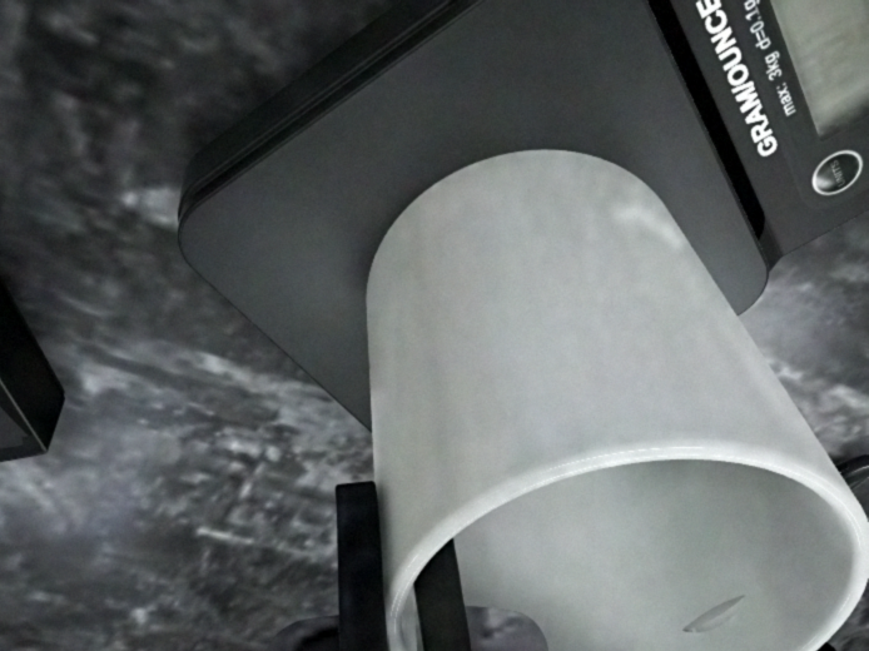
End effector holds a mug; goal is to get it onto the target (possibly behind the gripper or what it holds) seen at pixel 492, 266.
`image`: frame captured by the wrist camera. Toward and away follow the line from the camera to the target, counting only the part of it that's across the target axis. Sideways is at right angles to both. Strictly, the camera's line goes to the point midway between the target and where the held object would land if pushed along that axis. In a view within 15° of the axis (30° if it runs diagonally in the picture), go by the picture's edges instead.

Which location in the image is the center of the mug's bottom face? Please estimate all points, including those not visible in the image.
[522, 291]
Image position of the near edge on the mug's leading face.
[476, 159]
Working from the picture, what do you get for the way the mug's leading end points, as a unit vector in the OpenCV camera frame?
[-0.06, -0.63, 0.77]
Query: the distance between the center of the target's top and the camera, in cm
23.5 cm
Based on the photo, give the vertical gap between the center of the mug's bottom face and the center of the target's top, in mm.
18 mm
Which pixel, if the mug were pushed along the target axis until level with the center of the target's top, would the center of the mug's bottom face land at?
[507, 251]
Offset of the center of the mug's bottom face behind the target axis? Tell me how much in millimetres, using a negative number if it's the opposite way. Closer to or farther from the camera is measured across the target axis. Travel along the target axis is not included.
-3
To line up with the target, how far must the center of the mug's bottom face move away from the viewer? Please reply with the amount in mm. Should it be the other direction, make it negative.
3
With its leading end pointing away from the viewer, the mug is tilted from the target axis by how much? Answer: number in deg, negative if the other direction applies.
3
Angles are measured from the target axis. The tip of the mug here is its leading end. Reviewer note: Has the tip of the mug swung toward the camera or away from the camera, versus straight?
The tip has swung 3° away from the camera.
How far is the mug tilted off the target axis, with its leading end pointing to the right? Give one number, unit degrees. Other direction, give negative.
2
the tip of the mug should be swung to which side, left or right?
left
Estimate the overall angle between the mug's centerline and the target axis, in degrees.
4 degrees
